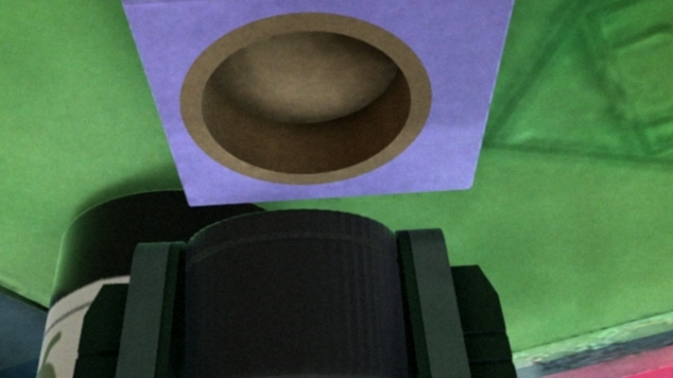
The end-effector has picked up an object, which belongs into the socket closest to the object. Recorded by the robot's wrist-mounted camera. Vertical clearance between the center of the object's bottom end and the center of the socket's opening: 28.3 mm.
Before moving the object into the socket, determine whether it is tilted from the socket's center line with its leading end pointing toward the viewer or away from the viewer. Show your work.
If it were straight, the object would be seen about 59° from end-on
It's seen about 71° from end-on
Its rear end leans 71 - 59 = 12° away from the viewer, so its leading end points toward the viewer
Final answer: toward
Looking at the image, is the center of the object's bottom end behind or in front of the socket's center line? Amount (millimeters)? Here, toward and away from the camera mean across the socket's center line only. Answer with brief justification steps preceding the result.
Leading end at (292, 244), socket at (307, 111)
Gap along the axis ≈ 28.3 mm
Pushed straight in, it lands at (288, 110)
Its miss has a component of 0.9 px toward the viewer
Scale that way ≈ 3.73 px/mm
Offset = 0.9 / 3.73 = 0.2 mm
Final answer: 0.2 mm in front
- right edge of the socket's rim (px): (411, 107)
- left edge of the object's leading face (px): (187, 249)
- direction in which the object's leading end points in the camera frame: [-0.05, -0.90, 0.42]
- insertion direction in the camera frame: [-0.05, -0.80, 0.60]
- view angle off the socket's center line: 48°
